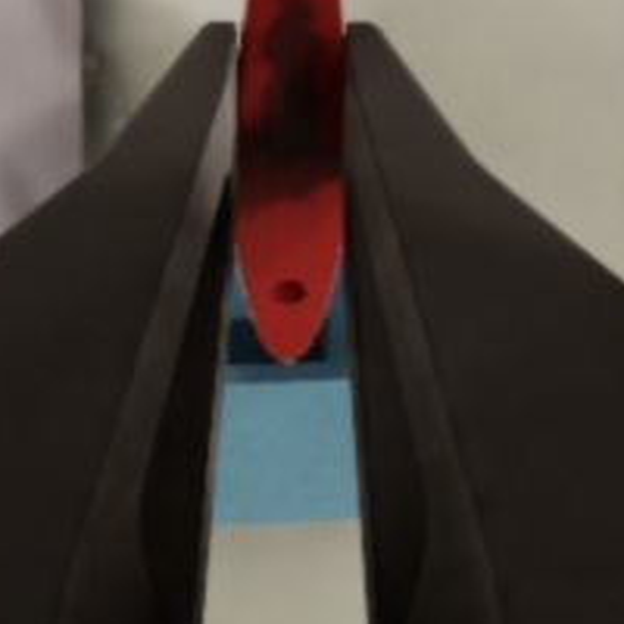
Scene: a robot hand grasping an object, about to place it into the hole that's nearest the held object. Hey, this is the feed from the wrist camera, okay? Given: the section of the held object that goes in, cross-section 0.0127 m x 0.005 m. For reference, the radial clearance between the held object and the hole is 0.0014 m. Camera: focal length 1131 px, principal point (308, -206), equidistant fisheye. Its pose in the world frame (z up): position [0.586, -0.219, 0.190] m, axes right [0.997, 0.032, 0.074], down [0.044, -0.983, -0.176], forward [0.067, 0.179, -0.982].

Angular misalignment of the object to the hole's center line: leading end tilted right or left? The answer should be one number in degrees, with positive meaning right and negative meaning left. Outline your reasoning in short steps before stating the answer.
Leading end at (286, 348)
50 mm back along its center line: (291, 40)
If it were straight, that would be at (303, 34)
The difference has a component of 12.1 px left
At about 10.21 px/mm, that's 12.1 / 10.21 = 1.2 mm
Its tail end leans asin(1.2 / 50) = 1° that way, so its leading end points right
Final answer: 1

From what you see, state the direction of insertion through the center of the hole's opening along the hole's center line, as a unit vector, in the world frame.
[0.02, -0.83, -0.56]

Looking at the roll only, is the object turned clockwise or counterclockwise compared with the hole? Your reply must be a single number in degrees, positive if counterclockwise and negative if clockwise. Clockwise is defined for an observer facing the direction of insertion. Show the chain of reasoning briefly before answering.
Across its leading end, its midline runs from (269, 348) to (303, 347)
Matched to the hole, that would run from (269, 349) to (303, 347)
So it's rolled about 2° clockwise
Final answer: -2

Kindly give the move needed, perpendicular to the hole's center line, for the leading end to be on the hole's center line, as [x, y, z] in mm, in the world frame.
[-1.6, 1.7, -2.6]

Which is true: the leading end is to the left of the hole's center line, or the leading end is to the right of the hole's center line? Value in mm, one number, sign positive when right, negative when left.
1.8

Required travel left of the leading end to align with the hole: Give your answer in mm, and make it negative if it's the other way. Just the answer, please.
1.8

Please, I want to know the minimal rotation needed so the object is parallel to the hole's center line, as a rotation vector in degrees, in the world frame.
[-1, 1, -1]

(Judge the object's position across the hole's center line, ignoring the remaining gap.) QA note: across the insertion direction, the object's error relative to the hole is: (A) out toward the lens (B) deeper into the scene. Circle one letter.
A

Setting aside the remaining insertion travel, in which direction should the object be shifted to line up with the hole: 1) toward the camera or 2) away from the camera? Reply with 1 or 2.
2

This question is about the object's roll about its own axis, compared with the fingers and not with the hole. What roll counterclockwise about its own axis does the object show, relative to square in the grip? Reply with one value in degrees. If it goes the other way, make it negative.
3

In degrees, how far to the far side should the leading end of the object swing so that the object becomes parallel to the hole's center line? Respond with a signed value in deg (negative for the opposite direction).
-1

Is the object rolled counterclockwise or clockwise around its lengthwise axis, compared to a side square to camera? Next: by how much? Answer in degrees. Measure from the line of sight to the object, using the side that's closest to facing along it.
Counterclockwise, 4 degrees

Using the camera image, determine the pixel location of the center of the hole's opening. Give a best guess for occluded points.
(272, 340)

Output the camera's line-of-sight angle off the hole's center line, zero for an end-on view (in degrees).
38 degrees

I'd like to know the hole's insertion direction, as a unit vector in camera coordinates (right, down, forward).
[-0.05, 0.91, 0.41]

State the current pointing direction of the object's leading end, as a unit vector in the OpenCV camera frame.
[-0.02, 0.90, 0.43]

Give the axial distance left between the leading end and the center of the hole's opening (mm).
2.3 mm

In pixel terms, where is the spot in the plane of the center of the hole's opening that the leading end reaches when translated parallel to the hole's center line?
(285, 359)
